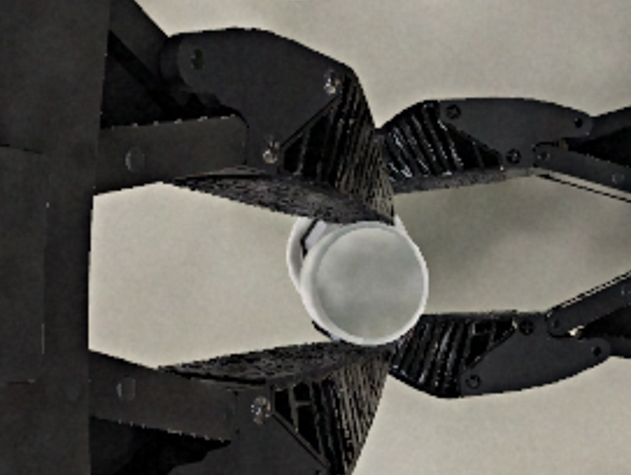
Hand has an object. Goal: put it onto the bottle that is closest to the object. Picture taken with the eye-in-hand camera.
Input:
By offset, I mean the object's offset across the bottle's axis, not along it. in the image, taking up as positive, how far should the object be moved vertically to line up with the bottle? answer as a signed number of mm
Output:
+9.1 mm
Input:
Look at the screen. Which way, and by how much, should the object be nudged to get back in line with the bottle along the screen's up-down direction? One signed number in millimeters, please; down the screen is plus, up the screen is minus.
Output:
-9.1 mm
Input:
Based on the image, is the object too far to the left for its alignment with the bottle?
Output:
No
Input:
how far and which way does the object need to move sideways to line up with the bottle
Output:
4.4 mm left
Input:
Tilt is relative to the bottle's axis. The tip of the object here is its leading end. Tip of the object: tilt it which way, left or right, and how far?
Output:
11.4° to the right
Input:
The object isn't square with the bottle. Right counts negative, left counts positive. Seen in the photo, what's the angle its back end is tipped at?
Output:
-11.4°
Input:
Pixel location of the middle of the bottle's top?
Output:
x=339, y=247
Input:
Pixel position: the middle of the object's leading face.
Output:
x=353, y=282
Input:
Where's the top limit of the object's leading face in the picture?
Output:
x=354, y=227
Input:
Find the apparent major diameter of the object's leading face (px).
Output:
111
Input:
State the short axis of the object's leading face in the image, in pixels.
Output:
106
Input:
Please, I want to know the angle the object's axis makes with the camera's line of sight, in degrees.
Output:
8.6
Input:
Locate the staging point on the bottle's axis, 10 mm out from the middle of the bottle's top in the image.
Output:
x=337, y=246
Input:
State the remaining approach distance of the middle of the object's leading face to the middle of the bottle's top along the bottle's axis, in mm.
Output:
Hard to tell when looking along the axis: about 1 to 25 mm. A side view would settle it.
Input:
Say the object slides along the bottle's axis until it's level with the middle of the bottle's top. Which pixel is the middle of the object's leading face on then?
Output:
x=355, y=283
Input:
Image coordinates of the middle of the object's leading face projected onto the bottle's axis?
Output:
x=335, y=245
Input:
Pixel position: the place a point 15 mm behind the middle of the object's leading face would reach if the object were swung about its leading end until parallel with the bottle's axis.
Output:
x=349, y=282
